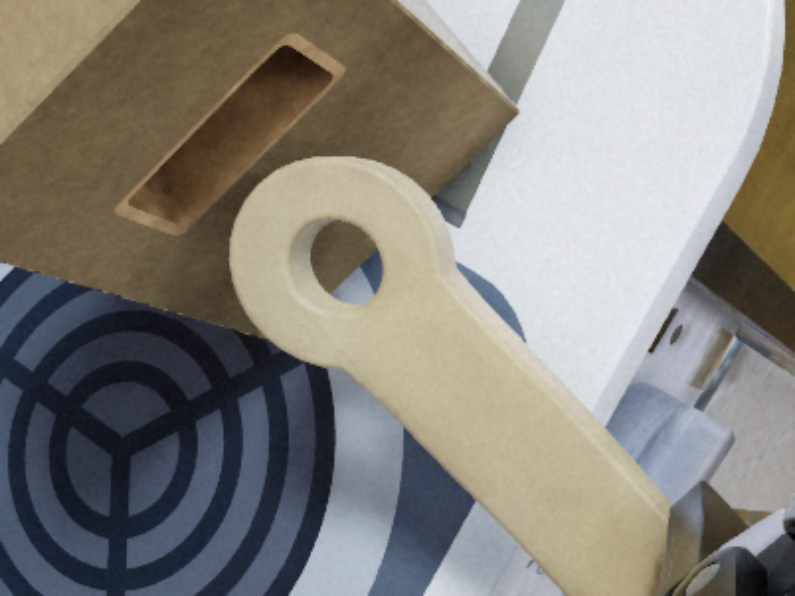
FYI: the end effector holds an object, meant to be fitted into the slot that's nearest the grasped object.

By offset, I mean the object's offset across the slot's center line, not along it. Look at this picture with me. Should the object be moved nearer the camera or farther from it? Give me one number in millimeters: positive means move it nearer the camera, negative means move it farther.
+1.5 mm
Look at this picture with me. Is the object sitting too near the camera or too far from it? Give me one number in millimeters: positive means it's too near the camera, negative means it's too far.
-1.5 mm
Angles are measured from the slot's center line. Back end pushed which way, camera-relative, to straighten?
Toward the camera.
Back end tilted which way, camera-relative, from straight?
Away from the camera.
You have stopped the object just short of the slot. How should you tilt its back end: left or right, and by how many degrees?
Left, 7°
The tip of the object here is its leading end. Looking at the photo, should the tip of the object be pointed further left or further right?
It should be pointed further right.
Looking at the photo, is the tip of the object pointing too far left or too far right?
It's pointing too far left.
